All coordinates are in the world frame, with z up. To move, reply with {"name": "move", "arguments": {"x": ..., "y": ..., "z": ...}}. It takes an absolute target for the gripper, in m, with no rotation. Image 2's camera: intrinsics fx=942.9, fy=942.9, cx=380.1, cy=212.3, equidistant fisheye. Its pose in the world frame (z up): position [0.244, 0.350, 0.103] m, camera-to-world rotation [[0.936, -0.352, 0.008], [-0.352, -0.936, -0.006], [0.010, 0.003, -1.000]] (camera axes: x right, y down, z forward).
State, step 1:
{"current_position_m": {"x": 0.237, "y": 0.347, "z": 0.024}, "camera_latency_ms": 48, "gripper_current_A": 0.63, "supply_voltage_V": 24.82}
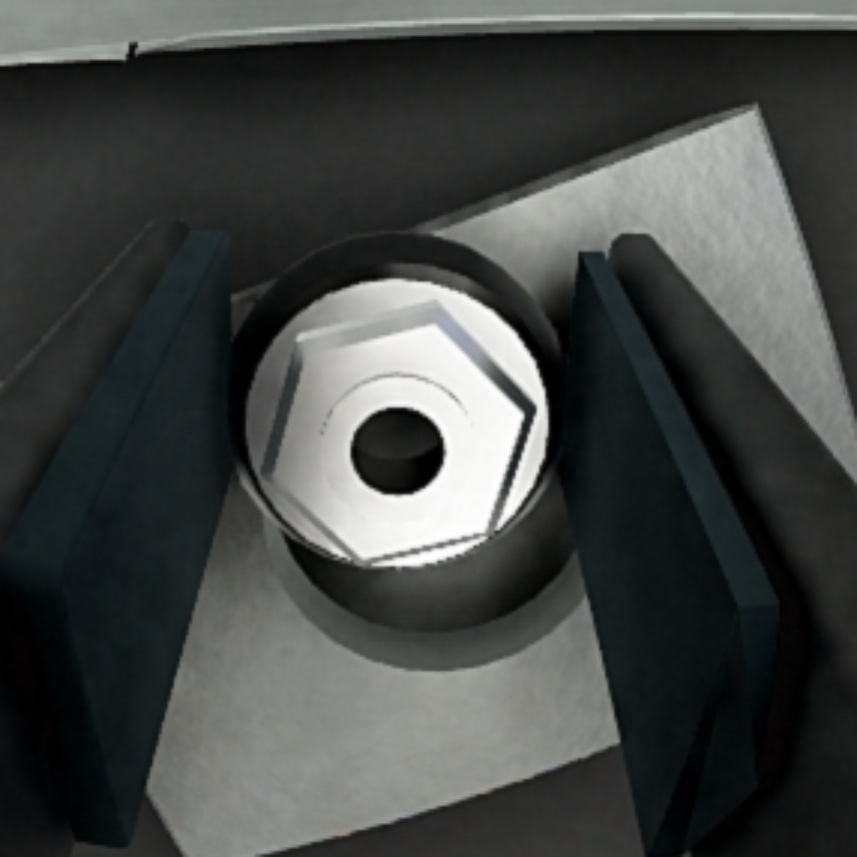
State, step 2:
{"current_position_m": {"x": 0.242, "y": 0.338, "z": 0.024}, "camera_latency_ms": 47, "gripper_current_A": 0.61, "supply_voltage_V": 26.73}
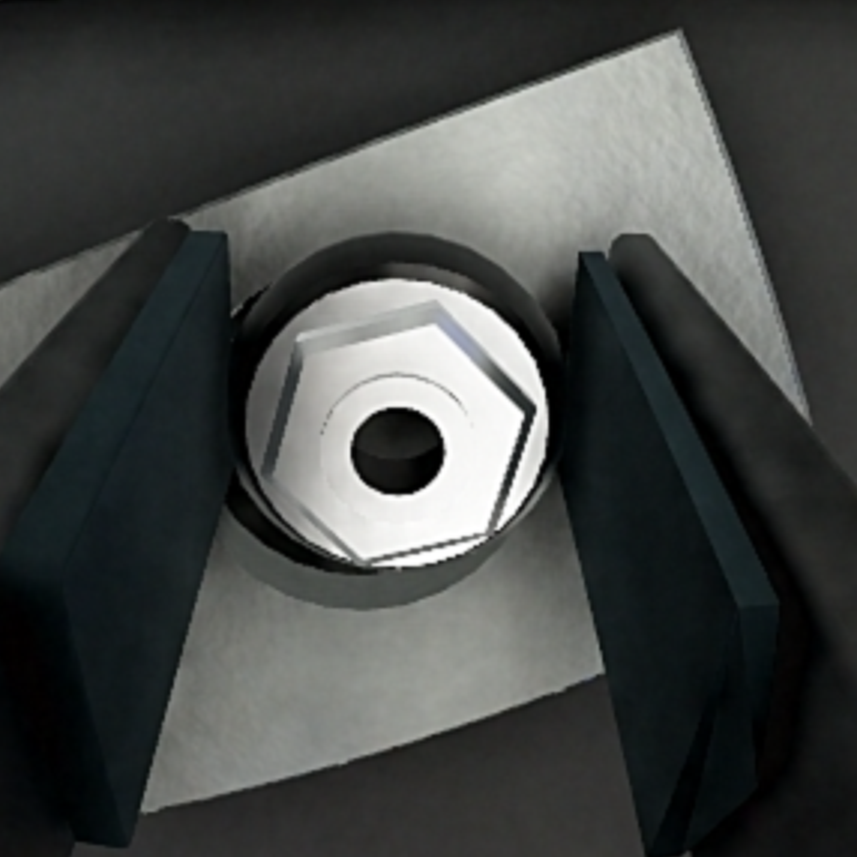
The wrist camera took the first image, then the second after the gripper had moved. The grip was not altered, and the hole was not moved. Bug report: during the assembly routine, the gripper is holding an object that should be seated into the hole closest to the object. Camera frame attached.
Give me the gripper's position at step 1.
{"x": 0.237, "y": 0.347, "z": 0.024}
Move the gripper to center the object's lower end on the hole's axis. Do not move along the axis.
{"name": "move", "arguments": {"x": 0.237, "y": 0.335, "z": 0.024}}
